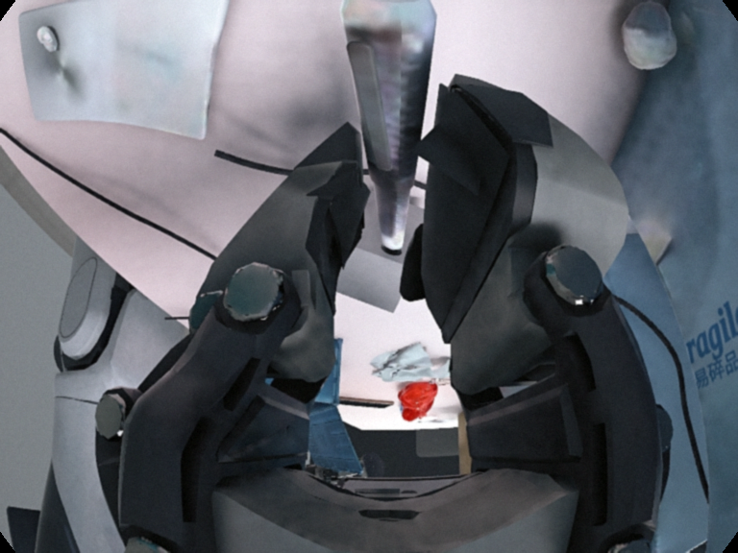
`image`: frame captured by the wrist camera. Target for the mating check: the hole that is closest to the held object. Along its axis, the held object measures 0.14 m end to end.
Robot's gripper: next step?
Swing the held object's tail end 4° right and 28° farther from the camera, pivoting on its leading end. Then guide it straight in.

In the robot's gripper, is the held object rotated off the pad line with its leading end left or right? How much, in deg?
1° right
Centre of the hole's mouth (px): (391,249)
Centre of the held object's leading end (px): (392,247)
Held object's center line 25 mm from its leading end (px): (391,235)
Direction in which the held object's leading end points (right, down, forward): [0.08, 0.12, 0.99]
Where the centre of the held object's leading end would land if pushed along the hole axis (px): (391,249)
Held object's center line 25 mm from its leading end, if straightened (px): (402,214)
